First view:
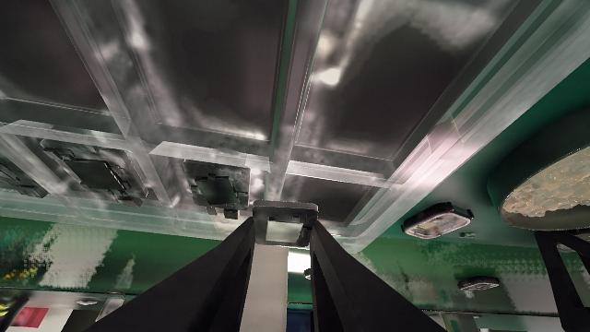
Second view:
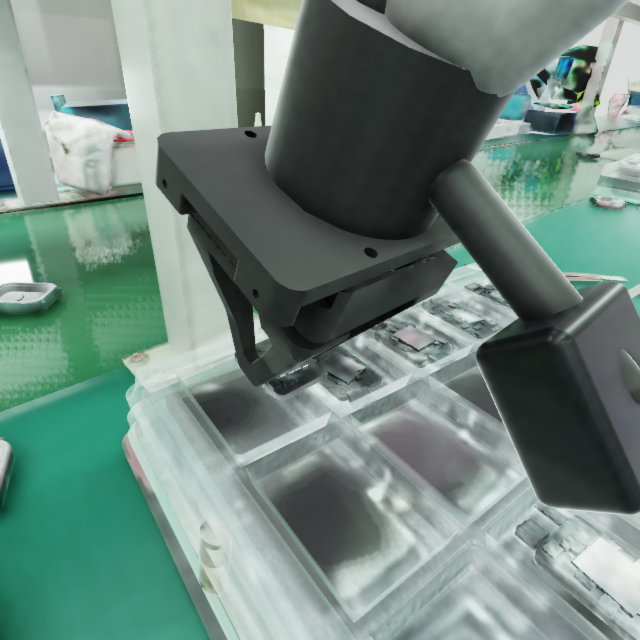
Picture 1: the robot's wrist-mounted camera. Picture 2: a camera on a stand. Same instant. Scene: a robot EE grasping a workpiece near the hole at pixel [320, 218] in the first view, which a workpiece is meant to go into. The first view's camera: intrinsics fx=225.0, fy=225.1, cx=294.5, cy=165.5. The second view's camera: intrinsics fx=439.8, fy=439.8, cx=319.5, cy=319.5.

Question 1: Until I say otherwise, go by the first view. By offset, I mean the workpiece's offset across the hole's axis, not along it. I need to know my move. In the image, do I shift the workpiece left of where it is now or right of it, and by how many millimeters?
Right of it, 18 mm
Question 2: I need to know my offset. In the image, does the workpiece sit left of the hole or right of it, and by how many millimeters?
Left of it, 18 mm
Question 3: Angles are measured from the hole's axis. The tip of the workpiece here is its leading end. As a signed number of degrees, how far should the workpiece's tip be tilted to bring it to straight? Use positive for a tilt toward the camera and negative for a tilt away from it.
+4°
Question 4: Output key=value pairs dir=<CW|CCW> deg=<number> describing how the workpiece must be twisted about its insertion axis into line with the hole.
dir=CW deg=6
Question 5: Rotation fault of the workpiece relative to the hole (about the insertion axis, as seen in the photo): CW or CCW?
CCW
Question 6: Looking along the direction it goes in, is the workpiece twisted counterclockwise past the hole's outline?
Yes.
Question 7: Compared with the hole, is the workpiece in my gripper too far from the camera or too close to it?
It's too close to the camera.
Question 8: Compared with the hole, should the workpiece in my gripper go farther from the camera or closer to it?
It should go farther from the camera.
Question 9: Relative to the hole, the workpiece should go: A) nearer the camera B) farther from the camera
B
